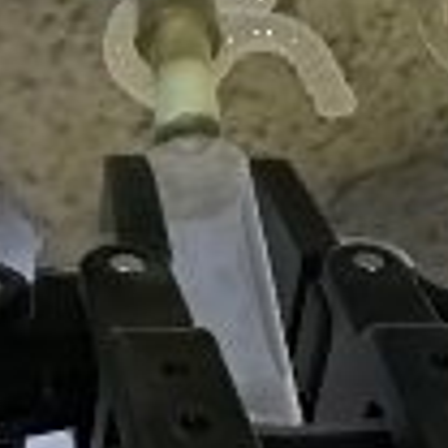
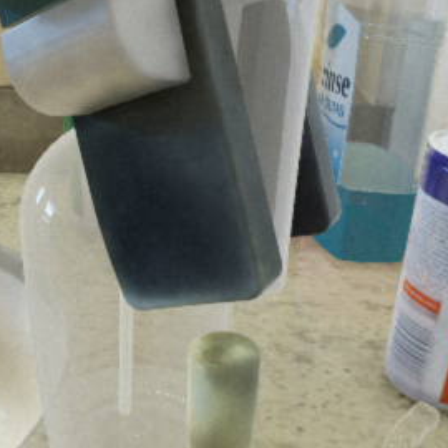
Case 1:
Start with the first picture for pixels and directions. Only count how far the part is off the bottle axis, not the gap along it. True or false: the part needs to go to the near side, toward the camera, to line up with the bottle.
False
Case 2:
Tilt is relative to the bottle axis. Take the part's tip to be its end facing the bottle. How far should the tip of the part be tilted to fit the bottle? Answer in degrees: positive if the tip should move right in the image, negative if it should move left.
+4°
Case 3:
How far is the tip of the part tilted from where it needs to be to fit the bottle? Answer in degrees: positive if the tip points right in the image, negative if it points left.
-4°
